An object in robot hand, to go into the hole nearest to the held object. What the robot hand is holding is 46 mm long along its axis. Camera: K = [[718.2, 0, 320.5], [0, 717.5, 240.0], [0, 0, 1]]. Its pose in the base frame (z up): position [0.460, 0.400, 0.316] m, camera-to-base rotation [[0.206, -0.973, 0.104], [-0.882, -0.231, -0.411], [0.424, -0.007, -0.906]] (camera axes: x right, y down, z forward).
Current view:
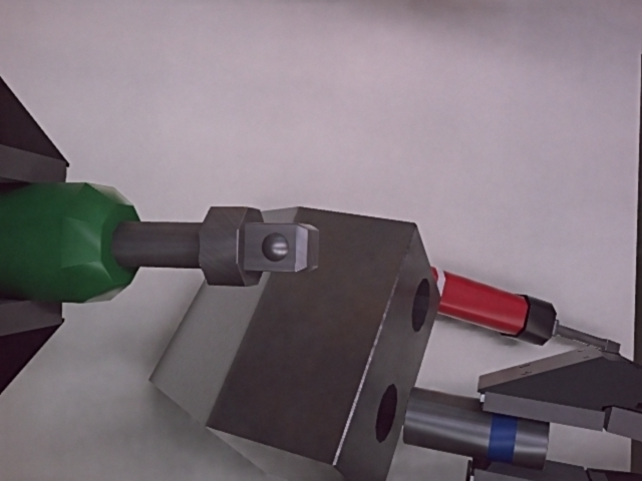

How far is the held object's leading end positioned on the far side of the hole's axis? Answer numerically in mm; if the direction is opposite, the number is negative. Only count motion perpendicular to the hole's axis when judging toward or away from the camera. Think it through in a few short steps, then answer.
Leading end at (408, 414), hole at (386, 413)
Gap along the axis ≈ 6.1 mm
Pushed straight in, it lands at (391, 410)
Its miss has a component of 3.9 px to the far side
Scale that way ≈ 0.85 px/mm
Offset = 3.9 / 0.85 = 4.6 mm
Answer: 4.6
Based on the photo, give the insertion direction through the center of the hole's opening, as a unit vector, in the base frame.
[0.00, 0.65, -0.76]
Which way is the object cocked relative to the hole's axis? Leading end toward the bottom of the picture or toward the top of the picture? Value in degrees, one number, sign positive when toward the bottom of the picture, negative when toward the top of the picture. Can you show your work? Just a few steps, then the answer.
Leading end at (408, 414)
30 mm back along its center line: (496, 431)
If it were straight, that would be at (494, 437)
The difference has a component of 5.9 px toward the top of the picture
At about 3.08 px/mm, that's 5.9 / 3.08 = 1.9 mm
Its back end leans asin(1.9 / 30) = 4° that way, so its leading end points toward the bottom of the picture
Answer: 4
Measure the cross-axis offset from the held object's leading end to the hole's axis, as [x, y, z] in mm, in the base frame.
[-0.8, 3.5, 3.0]
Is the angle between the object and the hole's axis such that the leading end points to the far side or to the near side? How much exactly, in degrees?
Near side, 9°
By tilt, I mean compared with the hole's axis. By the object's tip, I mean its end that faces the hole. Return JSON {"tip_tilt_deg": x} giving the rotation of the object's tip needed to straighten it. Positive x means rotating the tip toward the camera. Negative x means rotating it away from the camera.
{"tip_tilt_deg": -9}
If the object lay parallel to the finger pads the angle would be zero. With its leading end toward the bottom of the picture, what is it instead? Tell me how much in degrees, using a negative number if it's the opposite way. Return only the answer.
0
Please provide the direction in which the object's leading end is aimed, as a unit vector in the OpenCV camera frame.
[-0.96, -0.13, 0.26]
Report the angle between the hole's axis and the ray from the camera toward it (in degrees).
73°
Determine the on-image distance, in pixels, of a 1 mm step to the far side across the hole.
0.9
